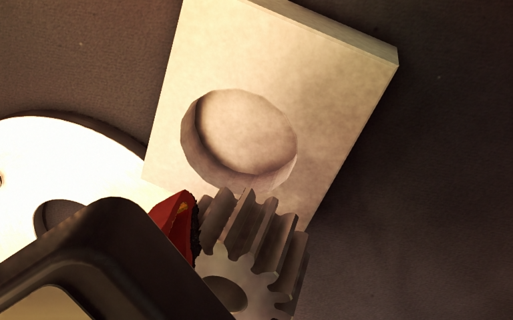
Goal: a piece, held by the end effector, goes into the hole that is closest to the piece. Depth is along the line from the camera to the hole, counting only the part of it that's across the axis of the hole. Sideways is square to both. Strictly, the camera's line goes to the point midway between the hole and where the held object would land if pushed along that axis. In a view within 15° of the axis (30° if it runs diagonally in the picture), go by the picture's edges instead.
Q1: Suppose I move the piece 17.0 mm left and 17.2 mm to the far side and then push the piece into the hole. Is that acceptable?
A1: No. That move goes the wrong way. Swing the piece's rear end 2° right and 3° to the near side, pivoting on its leading end. Move the piece 17.0 mm left and 17.2 mm to the near side. Then guide it straight in.
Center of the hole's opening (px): (236, 145)
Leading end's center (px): (248, 237)
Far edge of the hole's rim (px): (218, 189)
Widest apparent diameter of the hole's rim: 121 px
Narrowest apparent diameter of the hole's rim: 102 px
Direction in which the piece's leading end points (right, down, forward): [0.29, -0.52, 0.80]
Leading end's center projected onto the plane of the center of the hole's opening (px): (263, 199)
